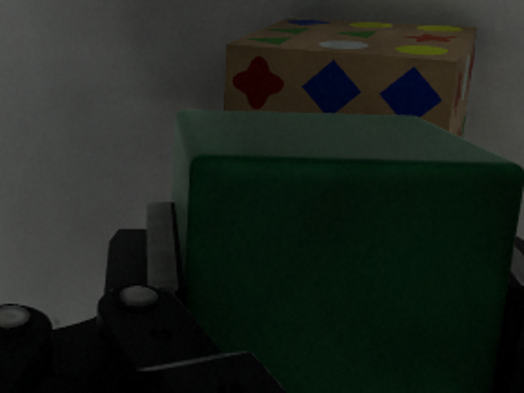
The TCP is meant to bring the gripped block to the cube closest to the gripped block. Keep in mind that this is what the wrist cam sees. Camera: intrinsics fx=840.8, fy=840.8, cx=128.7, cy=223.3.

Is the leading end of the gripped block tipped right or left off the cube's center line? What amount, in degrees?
left, 25 deg

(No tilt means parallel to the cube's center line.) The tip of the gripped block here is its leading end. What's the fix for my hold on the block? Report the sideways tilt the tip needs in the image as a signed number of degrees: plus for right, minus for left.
25°

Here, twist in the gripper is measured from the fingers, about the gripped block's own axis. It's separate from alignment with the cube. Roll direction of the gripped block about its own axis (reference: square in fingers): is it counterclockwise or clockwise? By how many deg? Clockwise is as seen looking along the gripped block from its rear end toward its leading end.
clockwise, 1 deg

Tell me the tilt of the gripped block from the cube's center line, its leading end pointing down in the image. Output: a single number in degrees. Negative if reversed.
5

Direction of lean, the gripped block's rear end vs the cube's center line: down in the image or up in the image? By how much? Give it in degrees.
up, 5 deg

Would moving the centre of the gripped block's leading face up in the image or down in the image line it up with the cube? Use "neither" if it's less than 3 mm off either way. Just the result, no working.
up

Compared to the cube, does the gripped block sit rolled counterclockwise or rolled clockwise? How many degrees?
clockwise, 1 deg

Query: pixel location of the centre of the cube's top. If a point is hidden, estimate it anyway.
(326,162)

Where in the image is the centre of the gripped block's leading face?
(287,229)

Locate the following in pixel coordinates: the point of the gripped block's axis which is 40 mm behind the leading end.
(330,297)

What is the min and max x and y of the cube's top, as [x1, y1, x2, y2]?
[217, 44, 460, 282]

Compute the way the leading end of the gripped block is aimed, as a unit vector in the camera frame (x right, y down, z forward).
[0.00, -0.28, 0.96]

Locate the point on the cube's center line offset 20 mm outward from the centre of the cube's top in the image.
(306,187)

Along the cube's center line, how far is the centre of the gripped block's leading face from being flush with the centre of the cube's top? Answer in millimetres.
32.6 mm

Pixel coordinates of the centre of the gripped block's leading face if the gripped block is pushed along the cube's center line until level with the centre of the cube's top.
(323,184)

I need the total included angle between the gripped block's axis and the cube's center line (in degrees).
25 deg
